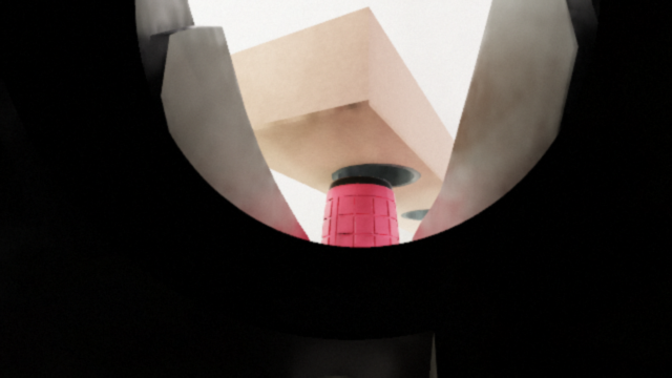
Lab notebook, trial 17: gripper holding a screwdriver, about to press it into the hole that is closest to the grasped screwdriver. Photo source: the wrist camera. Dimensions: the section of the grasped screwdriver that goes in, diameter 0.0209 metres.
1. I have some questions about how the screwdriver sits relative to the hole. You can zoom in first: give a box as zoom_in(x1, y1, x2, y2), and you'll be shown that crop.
zoom_in(230, 70, 450, 290)
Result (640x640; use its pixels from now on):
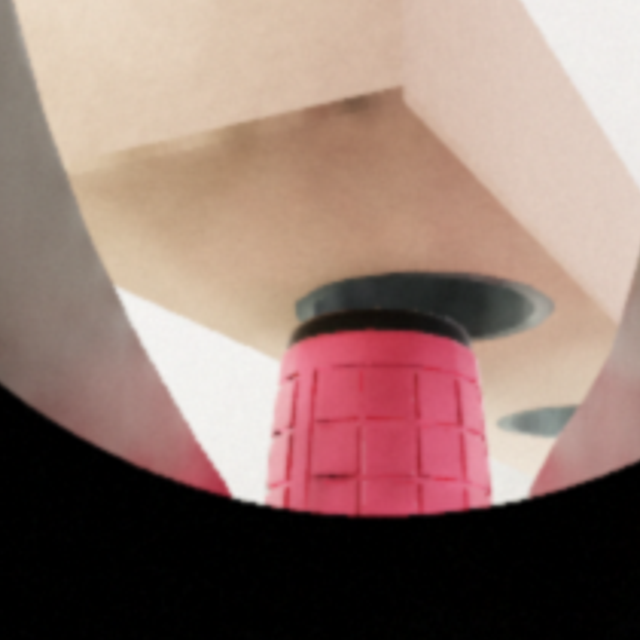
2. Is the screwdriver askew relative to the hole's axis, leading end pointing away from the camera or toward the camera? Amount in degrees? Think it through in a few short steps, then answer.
Leading end at (378, 323)
10 mm back along its center line: (378, 423)
If it were straight, that would be at (378, 424)
The difference has a component of 0.5 px toward the camera
At about 2.02 px/mm, that's 0.5 / 2.02 = 0.2 mm
Its back end leans asin(0.2 / 10) = 1° that way, so its leading end points away from the camera
=> Away, 1°
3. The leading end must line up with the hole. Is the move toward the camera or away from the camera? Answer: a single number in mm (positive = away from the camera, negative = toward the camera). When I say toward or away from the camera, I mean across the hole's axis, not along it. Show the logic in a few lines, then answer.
Leading end at (378, 323), hole at (422, 312)
Gap along the axis ≈ 2.1 mm
Pushed straight in, it lands at (378, 303)
Its miss has a component of 9.1 px toward the camera
Scale that way ≈ 2.91 px/mm
Offset = 9.1 / 2.91 = 3.1 mm
=> +3.1
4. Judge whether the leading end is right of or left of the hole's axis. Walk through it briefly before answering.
Leading end at (378, 323), hole at (422, 312)
Gap along the axis ≈ 2.1 mm
Pushed straight in, it lands at (378, 303)
Its miss has a component of 43.6 px left
Scale that way ≈ 10.01 px/mm
Offset = 43.6 / 10.01 = 4.4 mm
=> Left
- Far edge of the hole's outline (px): (420, 341)
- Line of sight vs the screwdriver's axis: 73°
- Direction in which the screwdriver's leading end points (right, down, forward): [0.02, -0.96, 0.28]
